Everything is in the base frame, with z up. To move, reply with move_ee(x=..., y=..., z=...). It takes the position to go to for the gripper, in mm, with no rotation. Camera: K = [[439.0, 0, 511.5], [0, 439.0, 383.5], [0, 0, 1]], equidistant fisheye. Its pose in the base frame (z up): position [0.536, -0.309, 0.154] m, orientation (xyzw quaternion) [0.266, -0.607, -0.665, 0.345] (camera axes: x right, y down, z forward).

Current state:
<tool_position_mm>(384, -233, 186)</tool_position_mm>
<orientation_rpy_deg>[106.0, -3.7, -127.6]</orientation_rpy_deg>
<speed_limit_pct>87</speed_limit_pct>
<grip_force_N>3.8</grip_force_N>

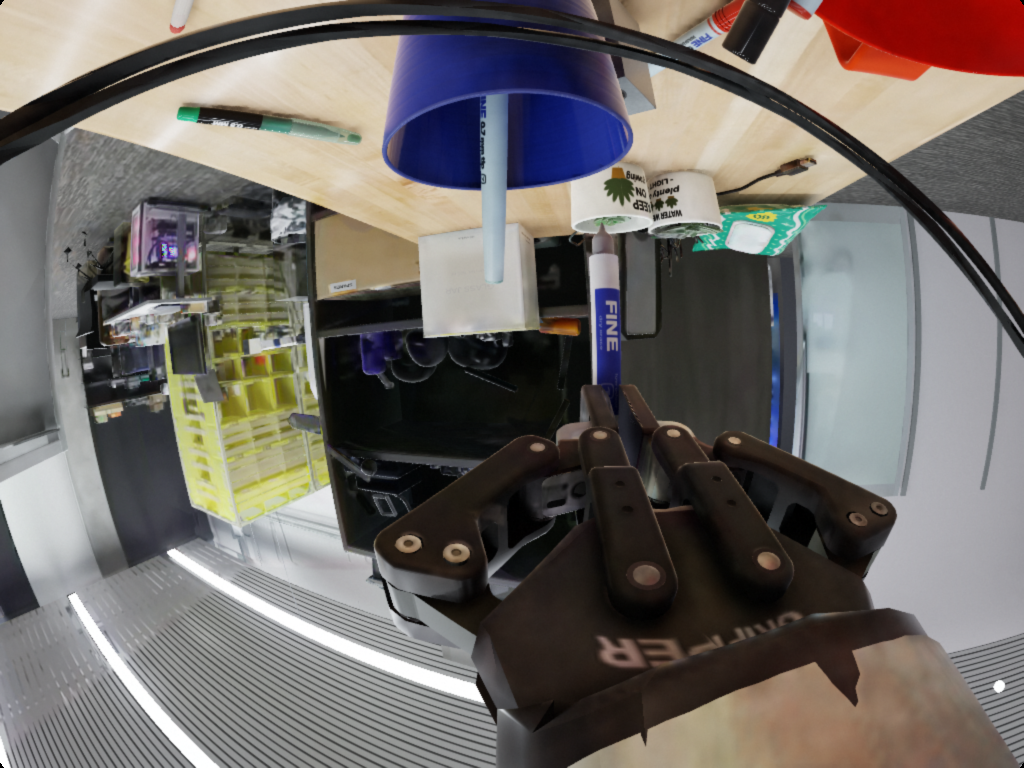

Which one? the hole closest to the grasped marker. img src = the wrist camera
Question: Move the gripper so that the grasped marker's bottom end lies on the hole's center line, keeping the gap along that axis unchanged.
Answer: move_ee(x=380, y=-241, z=186)
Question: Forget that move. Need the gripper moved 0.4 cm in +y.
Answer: move_ee(x=384, y=-229, z=186)
